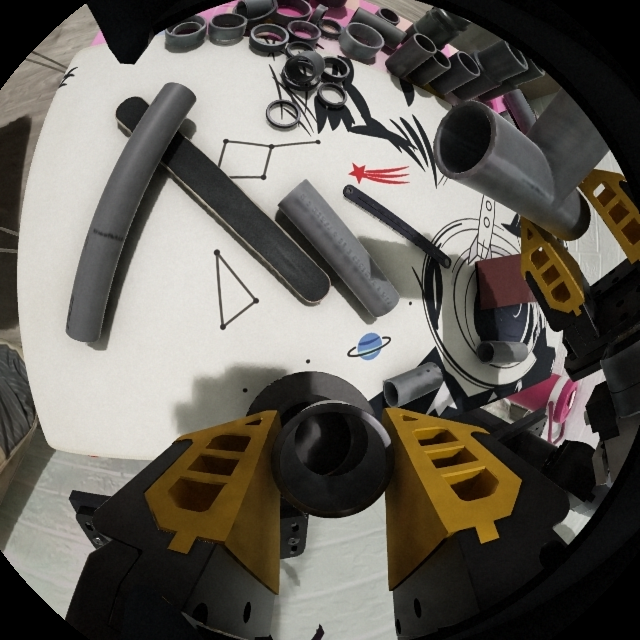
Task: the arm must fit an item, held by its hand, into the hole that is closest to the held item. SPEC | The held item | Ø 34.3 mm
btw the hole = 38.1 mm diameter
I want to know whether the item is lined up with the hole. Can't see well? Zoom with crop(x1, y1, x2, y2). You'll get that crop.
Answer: crop(210, 340, 450, 580)
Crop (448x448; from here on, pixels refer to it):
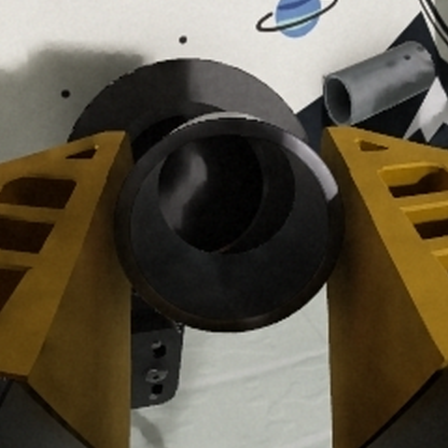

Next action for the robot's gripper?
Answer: Tilt the item's rear end 13° up in the image, pivoting on its leading end. Move the item 9 mm left and 3 mm up in the image. Then guide it straight in.

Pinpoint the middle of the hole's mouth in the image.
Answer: (186, 179)

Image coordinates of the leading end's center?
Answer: (226, 190)

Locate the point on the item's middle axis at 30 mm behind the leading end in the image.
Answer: (229, 223)

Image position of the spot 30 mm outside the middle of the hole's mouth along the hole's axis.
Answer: (175, 166)

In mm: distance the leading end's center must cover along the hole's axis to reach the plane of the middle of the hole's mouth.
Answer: Can't tell exactly when looking along the axis: roughly 4 to 17 mm. A look from the side would help.

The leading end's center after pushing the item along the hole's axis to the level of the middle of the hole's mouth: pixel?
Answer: (225, 192)

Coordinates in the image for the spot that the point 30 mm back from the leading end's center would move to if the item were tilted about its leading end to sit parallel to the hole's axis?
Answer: (229, 180)
